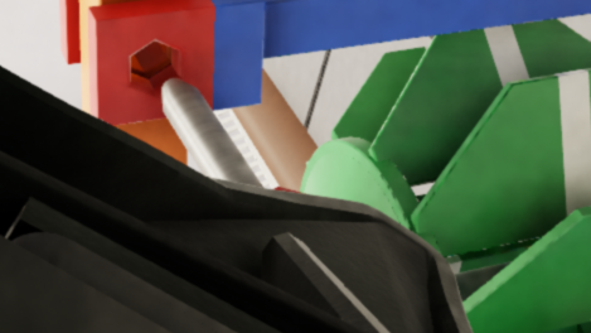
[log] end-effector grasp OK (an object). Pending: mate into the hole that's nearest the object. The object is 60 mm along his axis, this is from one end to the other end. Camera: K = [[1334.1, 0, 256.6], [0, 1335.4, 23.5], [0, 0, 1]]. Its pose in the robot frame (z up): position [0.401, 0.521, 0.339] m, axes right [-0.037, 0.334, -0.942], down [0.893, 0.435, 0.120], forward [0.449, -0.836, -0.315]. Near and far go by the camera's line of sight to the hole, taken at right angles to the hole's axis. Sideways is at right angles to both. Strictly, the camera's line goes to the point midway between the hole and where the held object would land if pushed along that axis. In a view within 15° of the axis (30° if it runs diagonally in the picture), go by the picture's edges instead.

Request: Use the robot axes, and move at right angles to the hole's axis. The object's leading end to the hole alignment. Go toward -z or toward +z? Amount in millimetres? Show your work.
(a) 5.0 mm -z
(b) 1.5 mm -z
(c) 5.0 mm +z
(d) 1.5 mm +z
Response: Move to the right ≈ -0.6 mm, along [-0.45, 0.00, -0.89]
Move away from the viewer ≈ -2.2 mm, along [0.89, 0.00, -0.45]
z: -0.6 × -0.89 + -2.2 × -0.45 = 1.5 mm
Answer: d

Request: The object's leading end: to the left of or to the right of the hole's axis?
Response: right

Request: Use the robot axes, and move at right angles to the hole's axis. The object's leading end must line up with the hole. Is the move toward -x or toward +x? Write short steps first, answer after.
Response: Move to the right ≈ -0.6 mm, along [-0.45, 0.00, -0.89]
Move away from the viewer ≈ -2.2 mm, along [0.89, 0.00, -0.45]
x: -0.6 × -0.45 + -2.2 × 0.89 = -1.7 mm
Answer: -x

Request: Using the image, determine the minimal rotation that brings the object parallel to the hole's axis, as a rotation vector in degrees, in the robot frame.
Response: [6, 0, 9]

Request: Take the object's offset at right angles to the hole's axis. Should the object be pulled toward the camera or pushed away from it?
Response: pulled

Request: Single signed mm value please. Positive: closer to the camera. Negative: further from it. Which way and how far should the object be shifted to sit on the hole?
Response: 2.2

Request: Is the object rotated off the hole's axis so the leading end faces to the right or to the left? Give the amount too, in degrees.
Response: left, 1°

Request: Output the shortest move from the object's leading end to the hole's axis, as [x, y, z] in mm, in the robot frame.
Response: [-1.7, 0.0, 1.6]

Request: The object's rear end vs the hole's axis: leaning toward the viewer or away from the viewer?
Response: away

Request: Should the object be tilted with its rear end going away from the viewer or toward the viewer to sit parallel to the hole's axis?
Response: toward
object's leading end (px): (171, 86)
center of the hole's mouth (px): (155, 68)
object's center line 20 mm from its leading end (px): (226, 171)
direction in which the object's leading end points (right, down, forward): [-0.42, -0.55, 0.72]
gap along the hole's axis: 2.9 mm
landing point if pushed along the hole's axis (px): (165, 76)
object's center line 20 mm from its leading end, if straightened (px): (214, 156)
